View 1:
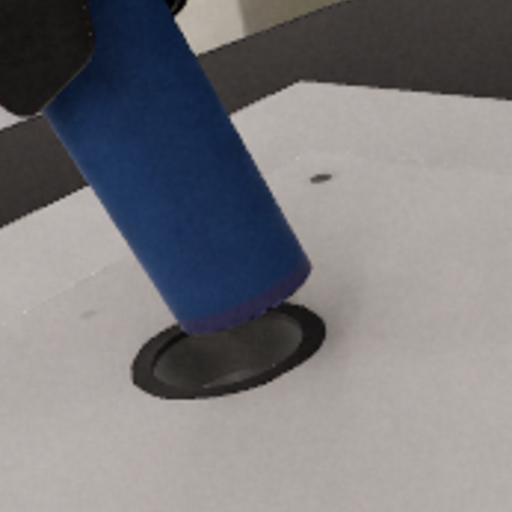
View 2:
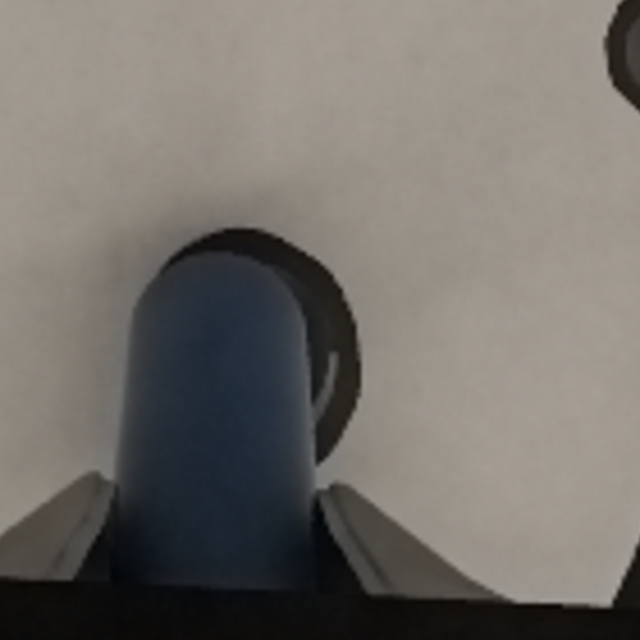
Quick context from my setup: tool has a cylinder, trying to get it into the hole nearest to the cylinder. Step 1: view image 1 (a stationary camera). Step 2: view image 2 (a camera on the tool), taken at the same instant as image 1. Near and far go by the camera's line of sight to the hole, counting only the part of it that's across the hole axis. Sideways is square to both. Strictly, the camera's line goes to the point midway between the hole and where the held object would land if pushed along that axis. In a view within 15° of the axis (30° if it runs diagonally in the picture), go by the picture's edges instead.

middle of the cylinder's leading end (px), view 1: [249, 299]
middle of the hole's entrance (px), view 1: [228, 347]
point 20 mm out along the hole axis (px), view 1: [175, 188]
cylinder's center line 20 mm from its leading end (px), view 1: [155, 140]
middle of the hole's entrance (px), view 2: [244, 361]
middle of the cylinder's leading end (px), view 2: [217, 338]
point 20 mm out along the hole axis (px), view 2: [244, 425]
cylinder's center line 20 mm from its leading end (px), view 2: [214, 471]
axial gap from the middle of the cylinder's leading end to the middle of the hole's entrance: 5.2 mm
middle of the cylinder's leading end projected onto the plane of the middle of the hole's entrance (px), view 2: [218, 324]
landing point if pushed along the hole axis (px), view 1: [261, 337]

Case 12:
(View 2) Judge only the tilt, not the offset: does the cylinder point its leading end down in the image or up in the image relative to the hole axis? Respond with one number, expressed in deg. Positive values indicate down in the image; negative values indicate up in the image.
-15

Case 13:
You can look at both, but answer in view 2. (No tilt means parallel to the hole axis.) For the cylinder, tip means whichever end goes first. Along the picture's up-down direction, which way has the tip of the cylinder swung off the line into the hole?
Upward

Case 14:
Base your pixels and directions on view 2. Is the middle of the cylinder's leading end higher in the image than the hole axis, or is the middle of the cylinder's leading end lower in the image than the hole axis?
higher

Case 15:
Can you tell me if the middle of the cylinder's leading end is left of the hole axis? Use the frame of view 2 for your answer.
yes

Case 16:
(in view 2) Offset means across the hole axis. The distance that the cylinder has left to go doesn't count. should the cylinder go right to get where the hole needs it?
yes
